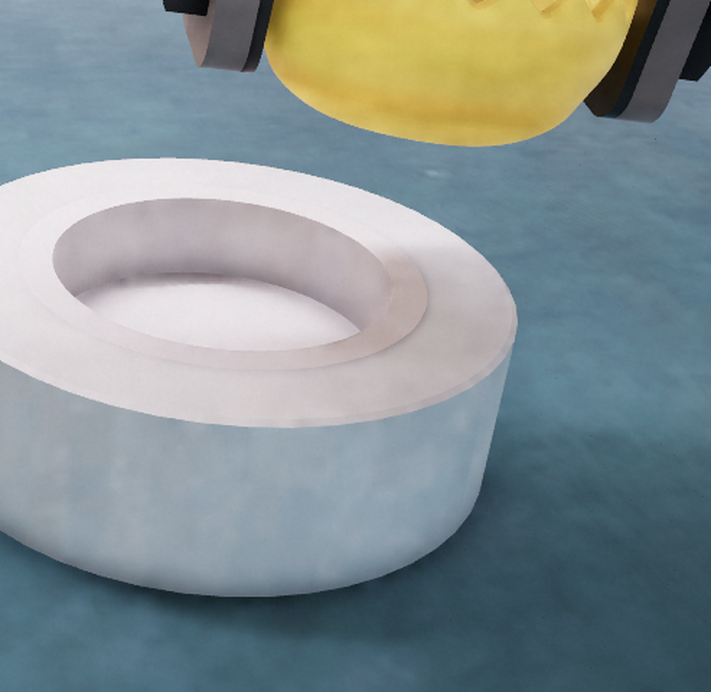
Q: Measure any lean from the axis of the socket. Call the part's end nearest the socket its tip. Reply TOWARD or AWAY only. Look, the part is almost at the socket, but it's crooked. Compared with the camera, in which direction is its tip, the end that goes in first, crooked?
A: TOWARD

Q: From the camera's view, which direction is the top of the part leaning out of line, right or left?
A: Right

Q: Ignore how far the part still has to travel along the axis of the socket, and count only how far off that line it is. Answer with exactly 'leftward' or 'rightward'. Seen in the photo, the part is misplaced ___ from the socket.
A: rightward

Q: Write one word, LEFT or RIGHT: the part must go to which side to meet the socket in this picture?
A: LEFT
